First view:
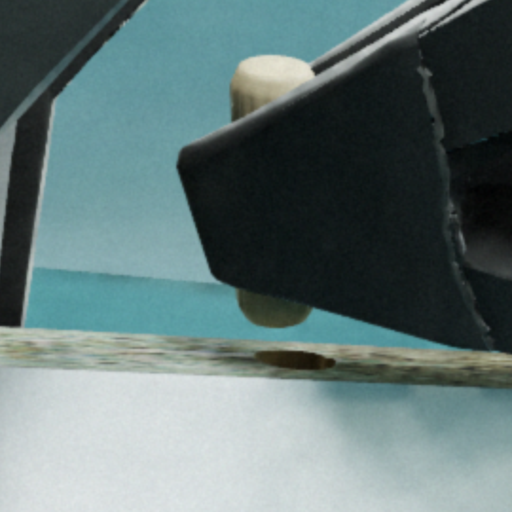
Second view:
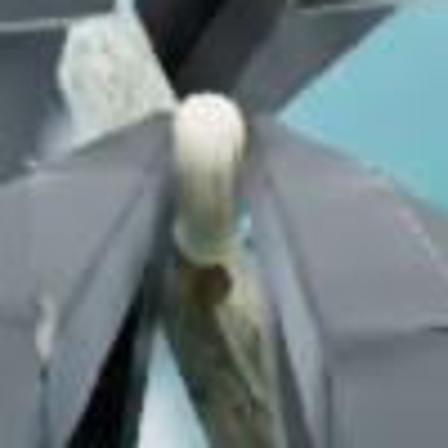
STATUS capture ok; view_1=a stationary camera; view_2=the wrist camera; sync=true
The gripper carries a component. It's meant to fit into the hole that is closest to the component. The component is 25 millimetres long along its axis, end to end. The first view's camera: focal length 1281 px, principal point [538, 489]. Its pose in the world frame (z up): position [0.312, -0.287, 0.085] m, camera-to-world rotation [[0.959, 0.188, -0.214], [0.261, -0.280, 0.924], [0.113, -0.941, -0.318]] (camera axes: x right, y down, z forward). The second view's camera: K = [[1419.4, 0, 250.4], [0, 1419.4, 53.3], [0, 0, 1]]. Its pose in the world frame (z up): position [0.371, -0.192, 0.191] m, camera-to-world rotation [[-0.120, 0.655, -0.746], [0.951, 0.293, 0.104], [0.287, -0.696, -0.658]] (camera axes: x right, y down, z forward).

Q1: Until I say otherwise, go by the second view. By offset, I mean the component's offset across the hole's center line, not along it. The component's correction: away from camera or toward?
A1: Toward the camera.
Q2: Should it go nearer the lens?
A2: Yes
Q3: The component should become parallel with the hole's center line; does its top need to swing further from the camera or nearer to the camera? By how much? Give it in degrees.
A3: 7° further
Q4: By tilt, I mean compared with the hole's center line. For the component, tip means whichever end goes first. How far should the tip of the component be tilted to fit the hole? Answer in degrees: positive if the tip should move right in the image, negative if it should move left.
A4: -14°
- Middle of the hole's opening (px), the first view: [295, 359]
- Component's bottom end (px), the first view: [276, 315]
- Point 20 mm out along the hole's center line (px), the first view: [306, 154]
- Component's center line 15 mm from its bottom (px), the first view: [275, 170]
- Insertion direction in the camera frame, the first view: [-0.11, 0.94, 0.32]
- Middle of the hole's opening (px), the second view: [203, 280]
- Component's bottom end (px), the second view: [209, 246]
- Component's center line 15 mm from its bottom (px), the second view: [208, 168]
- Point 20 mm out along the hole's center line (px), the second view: [249, 177]
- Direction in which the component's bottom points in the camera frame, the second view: [-0.02, 0.70, 0.71]
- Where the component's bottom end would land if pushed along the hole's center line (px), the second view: [200, 267]
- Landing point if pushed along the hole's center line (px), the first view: [274, 357]
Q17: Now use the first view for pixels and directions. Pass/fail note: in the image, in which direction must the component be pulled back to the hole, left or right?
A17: Right
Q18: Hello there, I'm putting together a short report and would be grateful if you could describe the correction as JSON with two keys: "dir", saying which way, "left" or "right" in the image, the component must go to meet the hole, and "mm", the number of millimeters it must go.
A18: {"dir": "right", "mm": 2.0}
